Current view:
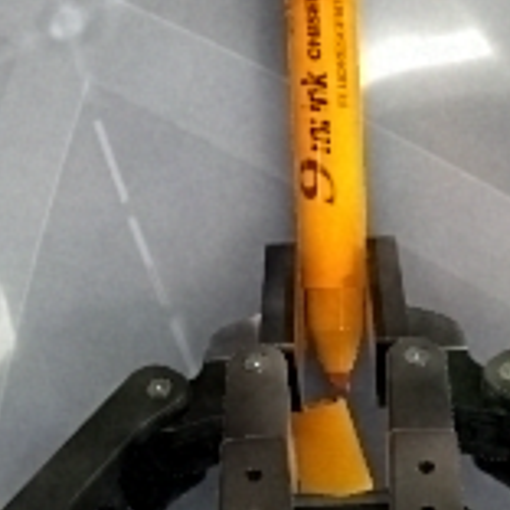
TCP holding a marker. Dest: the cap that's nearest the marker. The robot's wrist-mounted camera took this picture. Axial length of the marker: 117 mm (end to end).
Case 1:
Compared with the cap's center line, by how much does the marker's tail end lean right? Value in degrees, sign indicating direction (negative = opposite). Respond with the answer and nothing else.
13
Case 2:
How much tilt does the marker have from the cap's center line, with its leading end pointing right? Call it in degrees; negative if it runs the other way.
-13
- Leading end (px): (341, 390)
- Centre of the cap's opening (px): (314, 406)
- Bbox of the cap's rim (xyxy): [288, 398, 339, 413]
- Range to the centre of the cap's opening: 19.3 cm
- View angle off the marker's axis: 81°
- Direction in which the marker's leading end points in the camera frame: [0.04, 1.00, 0.02]
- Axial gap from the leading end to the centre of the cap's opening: 2.4 mm
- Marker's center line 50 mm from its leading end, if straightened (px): (289, 201)
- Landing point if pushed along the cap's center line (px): (343, 399)
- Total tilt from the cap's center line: 14°
